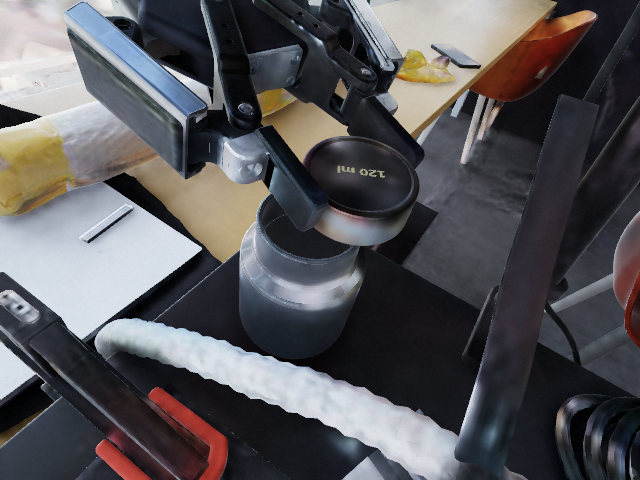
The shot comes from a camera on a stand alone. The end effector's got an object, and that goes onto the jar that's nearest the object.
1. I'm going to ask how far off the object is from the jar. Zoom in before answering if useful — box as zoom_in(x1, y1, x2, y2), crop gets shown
zoom_in(220, 60, 540, 380)
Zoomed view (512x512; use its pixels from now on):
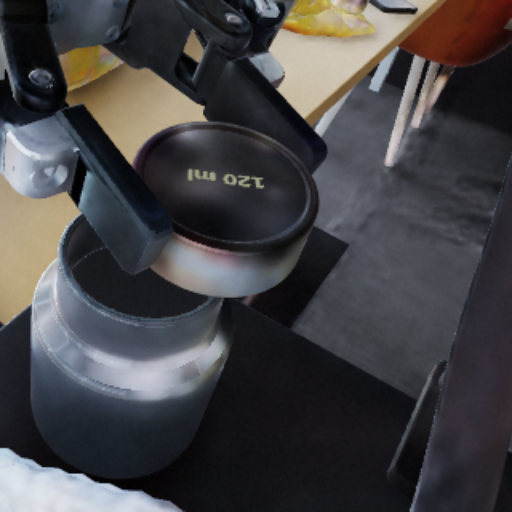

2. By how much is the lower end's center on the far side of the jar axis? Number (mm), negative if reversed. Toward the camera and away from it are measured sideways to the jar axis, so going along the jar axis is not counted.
13

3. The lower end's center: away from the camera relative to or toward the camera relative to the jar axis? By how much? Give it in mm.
away, 13 mm

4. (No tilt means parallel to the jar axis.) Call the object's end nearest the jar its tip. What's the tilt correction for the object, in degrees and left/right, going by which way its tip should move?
2° left

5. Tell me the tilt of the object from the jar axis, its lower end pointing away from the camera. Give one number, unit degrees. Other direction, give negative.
4

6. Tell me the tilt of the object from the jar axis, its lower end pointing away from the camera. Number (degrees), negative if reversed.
4
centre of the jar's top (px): [146, 252]
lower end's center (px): [213, 226]
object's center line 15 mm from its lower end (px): [224, 183]
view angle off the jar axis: 48°
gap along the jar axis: 3 mm
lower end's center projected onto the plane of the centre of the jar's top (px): [211, 234]
